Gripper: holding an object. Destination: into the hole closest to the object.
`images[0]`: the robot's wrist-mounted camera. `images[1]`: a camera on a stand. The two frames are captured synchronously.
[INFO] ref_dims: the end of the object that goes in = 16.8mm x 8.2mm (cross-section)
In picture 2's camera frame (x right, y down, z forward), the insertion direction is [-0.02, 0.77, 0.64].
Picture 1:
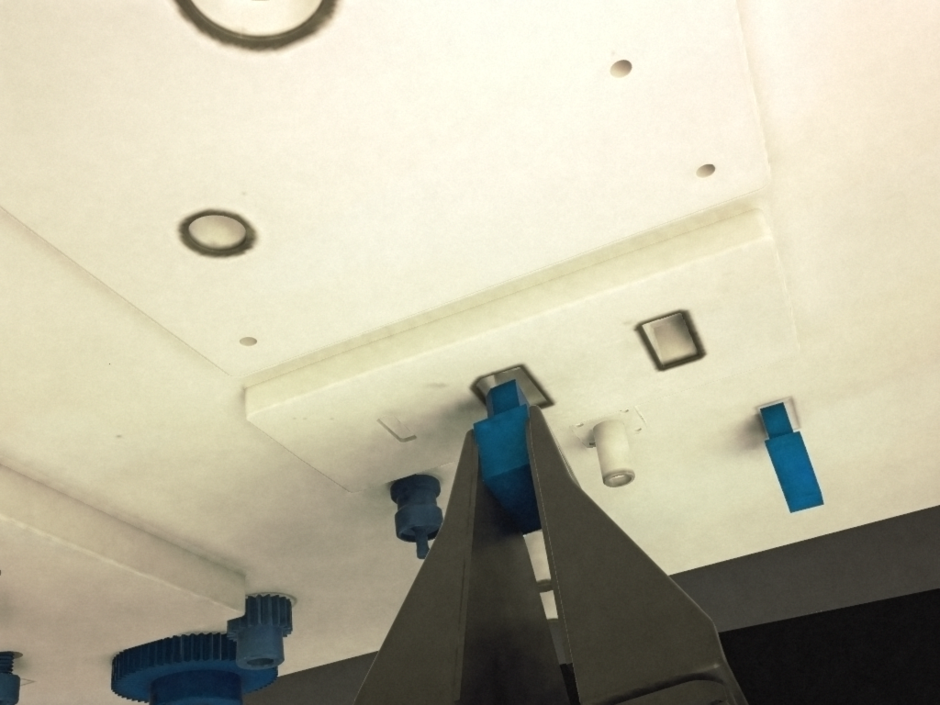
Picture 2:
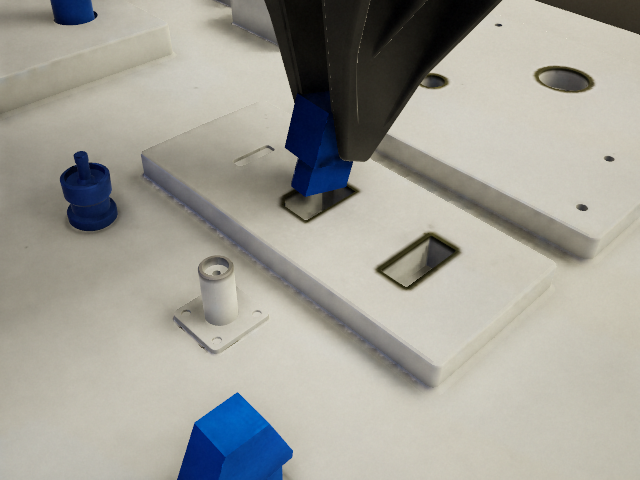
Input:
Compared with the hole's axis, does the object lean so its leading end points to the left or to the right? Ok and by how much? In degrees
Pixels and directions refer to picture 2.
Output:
left, 13 deg

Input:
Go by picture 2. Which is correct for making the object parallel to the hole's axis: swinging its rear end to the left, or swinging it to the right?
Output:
left

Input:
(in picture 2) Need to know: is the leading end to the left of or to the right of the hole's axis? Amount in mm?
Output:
left, 0.2 mm

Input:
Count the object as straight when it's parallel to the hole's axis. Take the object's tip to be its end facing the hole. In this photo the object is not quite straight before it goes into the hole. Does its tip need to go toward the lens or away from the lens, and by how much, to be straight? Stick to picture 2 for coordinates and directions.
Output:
Away from the lens, 8°

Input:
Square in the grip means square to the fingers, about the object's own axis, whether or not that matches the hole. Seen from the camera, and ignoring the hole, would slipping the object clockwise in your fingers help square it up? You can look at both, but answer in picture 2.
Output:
No

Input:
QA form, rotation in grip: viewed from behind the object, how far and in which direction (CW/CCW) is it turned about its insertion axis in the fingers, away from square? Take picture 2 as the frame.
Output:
2° CW
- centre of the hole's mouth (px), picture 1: (511, 393)
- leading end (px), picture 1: (512, 408)
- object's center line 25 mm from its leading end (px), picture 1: (527, 495)
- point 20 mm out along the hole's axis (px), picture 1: (525, 473)
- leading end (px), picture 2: (316, 185)
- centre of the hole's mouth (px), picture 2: (317, 196)
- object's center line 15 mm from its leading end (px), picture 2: (330, 137)
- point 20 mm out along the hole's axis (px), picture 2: (318, 135)
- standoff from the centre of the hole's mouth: 3.7 mm
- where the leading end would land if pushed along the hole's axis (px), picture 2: (316, 195)
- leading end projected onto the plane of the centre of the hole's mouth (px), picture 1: (509, 394)

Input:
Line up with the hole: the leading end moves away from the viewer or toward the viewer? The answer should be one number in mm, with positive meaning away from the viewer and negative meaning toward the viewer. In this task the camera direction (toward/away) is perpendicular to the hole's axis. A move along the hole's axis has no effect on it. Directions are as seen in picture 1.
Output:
-0.1
